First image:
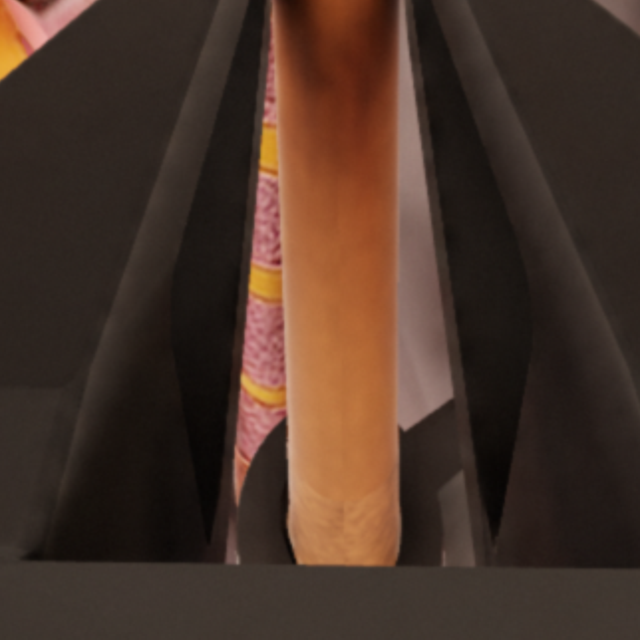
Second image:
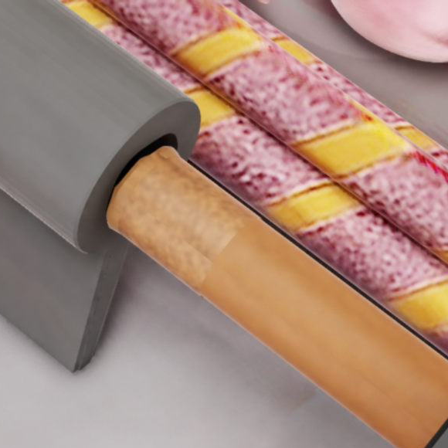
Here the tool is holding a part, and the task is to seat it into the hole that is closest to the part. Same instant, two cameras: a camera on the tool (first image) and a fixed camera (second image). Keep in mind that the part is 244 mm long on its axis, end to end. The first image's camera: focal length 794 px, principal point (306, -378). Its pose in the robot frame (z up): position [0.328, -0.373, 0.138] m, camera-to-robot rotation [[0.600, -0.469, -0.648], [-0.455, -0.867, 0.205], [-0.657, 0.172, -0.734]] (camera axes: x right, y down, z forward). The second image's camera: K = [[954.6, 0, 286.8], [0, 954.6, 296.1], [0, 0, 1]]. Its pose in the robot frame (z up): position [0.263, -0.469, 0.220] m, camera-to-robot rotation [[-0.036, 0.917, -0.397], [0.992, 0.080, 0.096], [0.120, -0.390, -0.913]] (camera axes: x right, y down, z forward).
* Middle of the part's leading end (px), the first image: (344, 530)
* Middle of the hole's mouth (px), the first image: (339, 516)
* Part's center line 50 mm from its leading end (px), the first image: (340, 297)
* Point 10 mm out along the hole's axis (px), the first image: (338, 473)
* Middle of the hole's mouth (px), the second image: (141, 179)
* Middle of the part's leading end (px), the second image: (136, 185)
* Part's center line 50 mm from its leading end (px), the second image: (350, 348)
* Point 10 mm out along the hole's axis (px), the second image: (182, 210)
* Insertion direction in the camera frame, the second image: [-0.78, -0.60, 0.15]
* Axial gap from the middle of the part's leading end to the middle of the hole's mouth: 0.6 mm
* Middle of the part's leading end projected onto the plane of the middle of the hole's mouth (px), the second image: (134, 183)
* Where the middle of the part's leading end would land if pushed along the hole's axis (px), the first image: (344, 533)

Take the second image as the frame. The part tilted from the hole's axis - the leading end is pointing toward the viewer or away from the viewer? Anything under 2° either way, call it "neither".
neither

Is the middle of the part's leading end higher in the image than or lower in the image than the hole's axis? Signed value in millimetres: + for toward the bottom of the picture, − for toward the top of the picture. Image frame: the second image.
+1.4

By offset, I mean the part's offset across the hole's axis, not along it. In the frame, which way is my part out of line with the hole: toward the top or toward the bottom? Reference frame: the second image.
bottom

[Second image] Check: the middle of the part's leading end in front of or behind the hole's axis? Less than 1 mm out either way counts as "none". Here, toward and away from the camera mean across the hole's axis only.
In front

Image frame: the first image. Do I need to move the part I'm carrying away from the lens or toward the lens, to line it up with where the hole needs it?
I need to move it away from the lens.

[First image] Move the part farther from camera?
Yes

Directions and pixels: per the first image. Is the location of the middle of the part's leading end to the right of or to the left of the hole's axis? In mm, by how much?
Right, 0.8 mm
